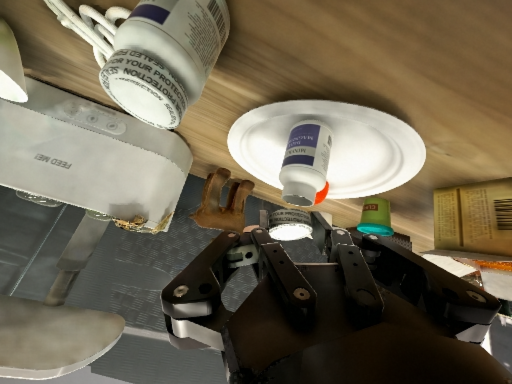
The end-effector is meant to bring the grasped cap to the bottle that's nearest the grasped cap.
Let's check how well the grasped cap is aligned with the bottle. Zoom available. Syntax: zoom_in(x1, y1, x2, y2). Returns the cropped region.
zoom_in(250, 160, 350, 260)
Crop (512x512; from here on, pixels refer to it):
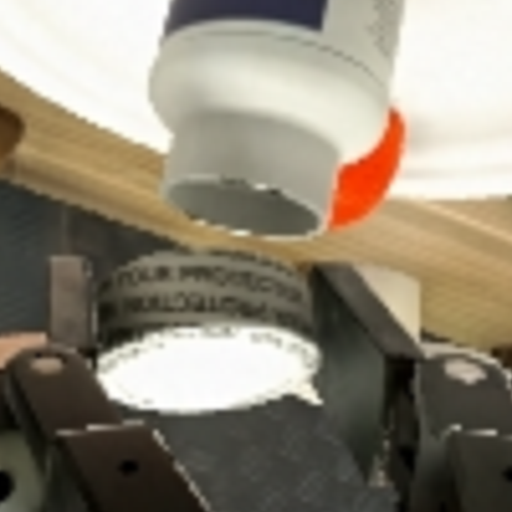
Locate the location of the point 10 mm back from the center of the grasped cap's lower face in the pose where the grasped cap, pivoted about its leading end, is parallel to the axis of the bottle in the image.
[183, 348]
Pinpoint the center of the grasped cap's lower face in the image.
[195, 295]
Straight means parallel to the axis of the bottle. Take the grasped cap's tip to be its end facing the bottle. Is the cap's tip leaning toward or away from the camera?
It's leaning away from the camera.
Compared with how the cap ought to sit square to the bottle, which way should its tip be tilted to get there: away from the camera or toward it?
Toward it
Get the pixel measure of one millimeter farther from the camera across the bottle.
1.6
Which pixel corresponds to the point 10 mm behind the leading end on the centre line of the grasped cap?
[201, 346]
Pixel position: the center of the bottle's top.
[241, 210]
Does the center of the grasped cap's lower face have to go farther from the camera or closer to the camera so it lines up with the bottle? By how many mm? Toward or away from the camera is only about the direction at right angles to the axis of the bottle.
Unclear from this view: probably between 6.0 mm closer and 8.0 mm farther. I'd look again from closer, or from another side.
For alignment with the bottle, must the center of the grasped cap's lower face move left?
no
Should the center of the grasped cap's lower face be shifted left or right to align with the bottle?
right
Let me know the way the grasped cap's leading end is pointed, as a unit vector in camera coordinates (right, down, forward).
[-0.01, -0.83, 0.56]
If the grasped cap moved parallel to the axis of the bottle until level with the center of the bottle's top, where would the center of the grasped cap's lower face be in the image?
[216, 199]
